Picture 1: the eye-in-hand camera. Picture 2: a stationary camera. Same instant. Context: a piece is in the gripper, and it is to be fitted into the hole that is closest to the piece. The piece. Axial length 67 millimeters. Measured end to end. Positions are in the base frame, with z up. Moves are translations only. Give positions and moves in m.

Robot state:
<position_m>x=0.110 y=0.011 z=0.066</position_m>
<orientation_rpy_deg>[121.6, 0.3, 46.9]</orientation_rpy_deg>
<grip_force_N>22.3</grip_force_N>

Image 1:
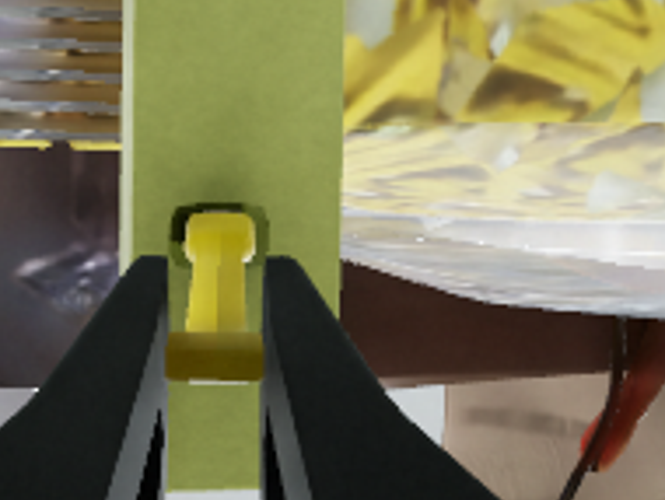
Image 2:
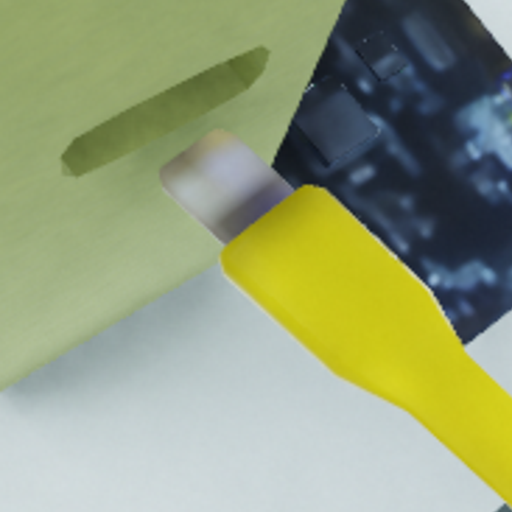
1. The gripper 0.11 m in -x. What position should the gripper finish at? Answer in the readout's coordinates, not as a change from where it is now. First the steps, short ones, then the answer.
Now at x=0.110 y=0.011 z=0.066
Move by x=-0.110 y=0.000 z=0.000
x: 0.110 - 0.110 = 0.000
y: 0.011 + 0.000 = 0.011
z: 0.066 + 0.000 = 0.066
So: x=0.000 y=0.011 z=0.066

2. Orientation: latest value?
[121.6, 0.3, 46.9]
